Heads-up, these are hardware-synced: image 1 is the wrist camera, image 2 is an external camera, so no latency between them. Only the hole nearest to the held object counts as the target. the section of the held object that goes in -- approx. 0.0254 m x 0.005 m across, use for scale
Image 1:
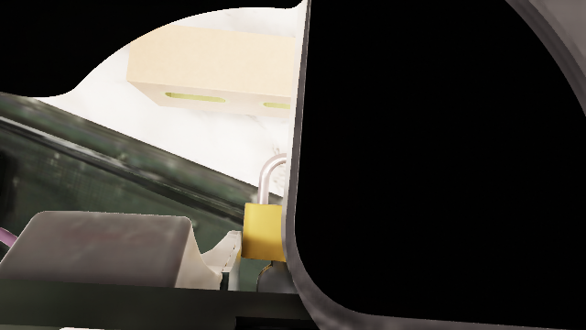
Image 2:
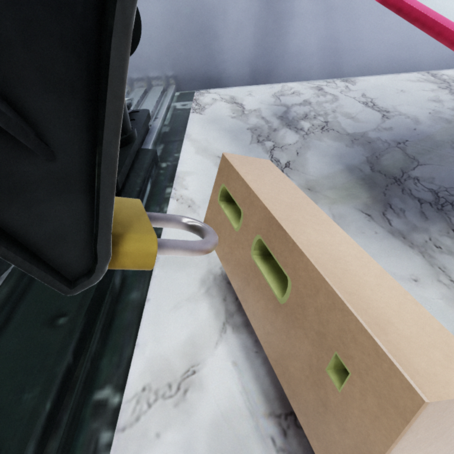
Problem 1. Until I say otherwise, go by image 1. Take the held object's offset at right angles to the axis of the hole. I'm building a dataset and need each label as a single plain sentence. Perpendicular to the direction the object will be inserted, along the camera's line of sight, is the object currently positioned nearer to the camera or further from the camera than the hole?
It is positioned nearer to the camera.
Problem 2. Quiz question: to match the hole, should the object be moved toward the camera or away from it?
Away from it
